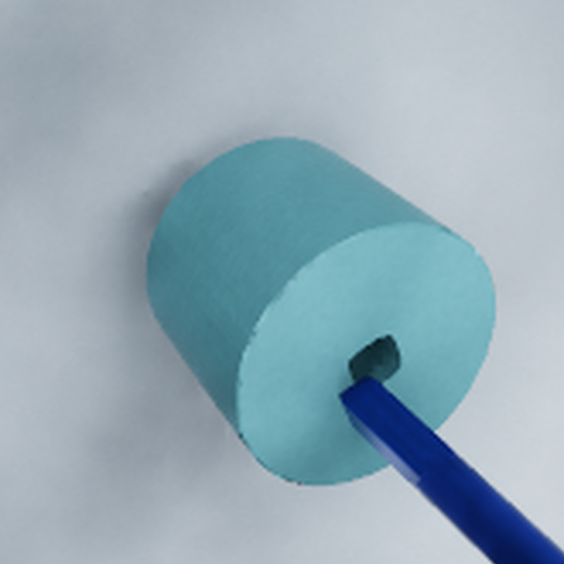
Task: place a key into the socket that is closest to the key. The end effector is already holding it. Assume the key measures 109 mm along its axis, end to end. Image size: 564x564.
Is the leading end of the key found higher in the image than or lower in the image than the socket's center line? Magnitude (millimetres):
7.1 mm lower

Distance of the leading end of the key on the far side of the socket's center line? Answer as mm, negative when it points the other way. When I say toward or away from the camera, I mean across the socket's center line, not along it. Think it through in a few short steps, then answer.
Leading end at (355, 394), socket at (375, 364)
Gap along the axis ≈ 2.5 mm
Pushed straight in, it lands at (349, 388)
Its miss has a component of 1.3 px towards the camera
Scale that way ≈ 3.47 px/mm
Offset = 1.3 / 3.47 = 0.4 mm
=> -0.4

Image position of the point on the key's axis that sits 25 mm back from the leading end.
(426, 462)

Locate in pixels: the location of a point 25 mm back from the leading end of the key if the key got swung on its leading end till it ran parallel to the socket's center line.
(422, 464)
